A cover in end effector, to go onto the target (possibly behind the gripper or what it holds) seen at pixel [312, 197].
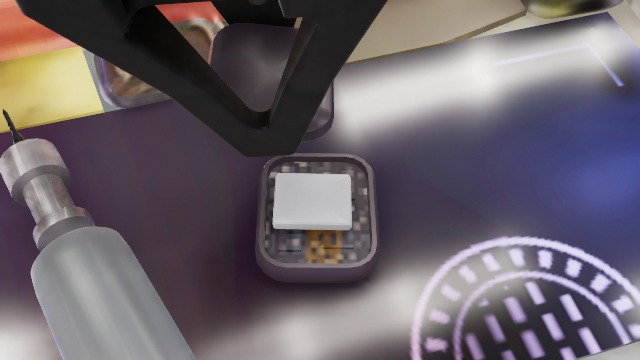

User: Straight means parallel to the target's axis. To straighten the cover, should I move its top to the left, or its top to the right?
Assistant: Top to the left
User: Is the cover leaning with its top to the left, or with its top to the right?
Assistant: Top to the right
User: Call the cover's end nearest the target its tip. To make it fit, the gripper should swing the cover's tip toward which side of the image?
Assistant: Right
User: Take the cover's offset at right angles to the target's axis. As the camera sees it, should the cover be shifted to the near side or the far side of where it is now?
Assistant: the near side
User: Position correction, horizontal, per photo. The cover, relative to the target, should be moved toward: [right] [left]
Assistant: Right
